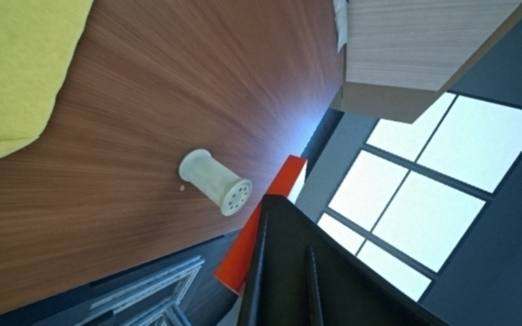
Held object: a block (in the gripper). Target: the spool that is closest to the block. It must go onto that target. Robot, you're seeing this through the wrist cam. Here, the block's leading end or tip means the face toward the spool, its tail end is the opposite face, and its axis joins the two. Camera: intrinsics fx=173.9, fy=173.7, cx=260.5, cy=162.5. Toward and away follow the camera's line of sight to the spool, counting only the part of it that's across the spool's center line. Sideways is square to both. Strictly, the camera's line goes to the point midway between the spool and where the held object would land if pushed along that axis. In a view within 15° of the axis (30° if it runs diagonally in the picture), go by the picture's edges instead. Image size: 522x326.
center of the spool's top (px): (238, 198)
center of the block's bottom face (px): (262, 211)
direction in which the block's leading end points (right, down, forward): [-0.87, -0.29, 0.40]
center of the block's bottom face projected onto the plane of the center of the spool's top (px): (240, 194)
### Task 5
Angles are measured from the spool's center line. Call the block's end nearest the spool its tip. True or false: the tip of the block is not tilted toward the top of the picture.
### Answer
True
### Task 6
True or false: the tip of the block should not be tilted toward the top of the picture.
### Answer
False
